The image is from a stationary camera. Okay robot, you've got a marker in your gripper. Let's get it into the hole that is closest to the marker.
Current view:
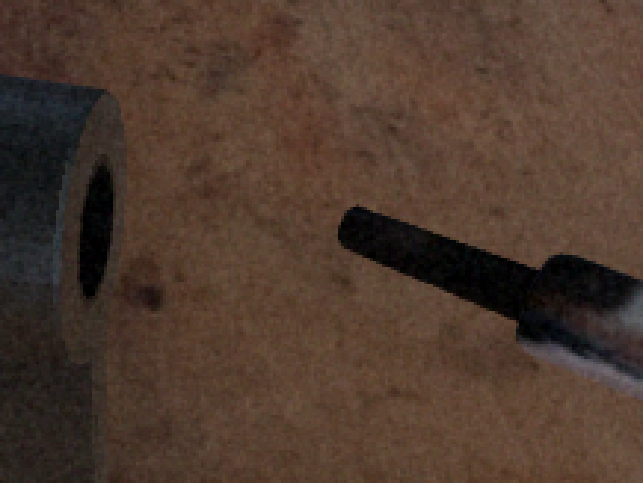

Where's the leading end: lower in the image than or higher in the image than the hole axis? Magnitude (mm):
3.9 mm higher
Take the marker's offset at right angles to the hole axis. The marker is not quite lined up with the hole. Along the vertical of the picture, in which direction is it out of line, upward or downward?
Upward
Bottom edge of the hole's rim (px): (89, 299)
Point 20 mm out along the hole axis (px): (313, 263)
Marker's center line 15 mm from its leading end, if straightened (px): (508, 248)
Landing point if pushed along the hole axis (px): (101, 189)
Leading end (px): (344, 224)
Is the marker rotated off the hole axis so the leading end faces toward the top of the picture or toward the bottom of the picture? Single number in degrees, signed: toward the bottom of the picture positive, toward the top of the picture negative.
-12.4
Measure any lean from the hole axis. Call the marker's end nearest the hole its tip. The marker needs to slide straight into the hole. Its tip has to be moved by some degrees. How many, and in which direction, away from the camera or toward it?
19.5 degrees, toward the camera.
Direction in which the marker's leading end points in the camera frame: [-0.87, -0.40, 0.30]
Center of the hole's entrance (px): (96, 232)
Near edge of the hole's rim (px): (81, 231)
